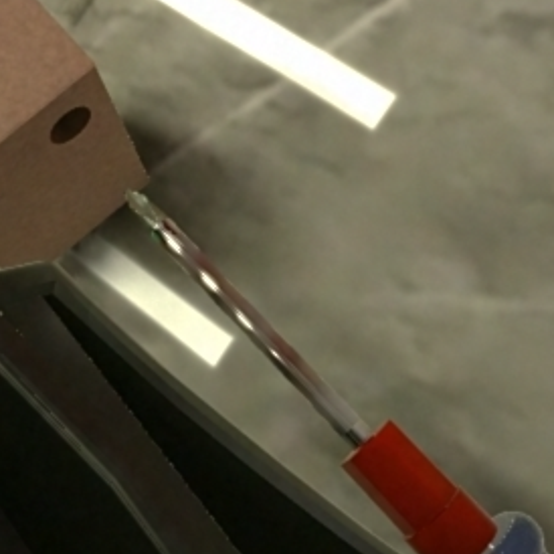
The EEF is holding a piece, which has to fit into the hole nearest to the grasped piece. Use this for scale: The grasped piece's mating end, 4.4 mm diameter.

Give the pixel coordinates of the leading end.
[126, 191]
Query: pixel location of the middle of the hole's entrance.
[70, 125]
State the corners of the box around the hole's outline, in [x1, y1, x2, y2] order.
[49, 106, 91, 144]
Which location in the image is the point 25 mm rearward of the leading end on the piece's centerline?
[217, 287]
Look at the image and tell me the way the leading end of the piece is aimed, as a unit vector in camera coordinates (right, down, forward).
[-0.66, -0.70, 0.27]
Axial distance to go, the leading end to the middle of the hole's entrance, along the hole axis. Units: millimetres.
19.0 mm
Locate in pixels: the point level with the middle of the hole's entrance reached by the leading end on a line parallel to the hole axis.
[64, 120]
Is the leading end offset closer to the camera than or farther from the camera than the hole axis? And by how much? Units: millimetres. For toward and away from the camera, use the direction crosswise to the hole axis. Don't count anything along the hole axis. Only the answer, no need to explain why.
3.1 mm closer
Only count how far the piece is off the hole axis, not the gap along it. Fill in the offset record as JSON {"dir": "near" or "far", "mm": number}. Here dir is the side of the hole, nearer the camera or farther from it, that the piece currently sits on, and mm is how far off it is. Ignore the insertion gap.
{"dir": "near", "mm": 3.1}
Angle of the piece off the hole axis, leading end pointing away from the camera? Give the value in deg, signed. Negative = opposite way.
2
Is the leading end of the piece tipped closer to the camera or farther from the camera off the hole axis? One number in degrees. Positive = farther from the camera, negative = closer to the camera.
2
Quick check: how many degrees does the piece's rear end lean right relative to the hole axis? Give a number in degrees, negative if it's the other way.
2
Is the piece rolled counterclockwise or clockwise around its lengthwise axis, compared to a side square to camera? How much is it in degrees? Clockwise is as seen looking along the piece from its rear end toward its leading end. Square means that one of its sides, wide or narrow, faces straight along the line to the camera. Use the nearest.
Hard to tell from this view: probably between 10° clockwise and 30° counterclockwise. I'd look again from closer, or from another side.
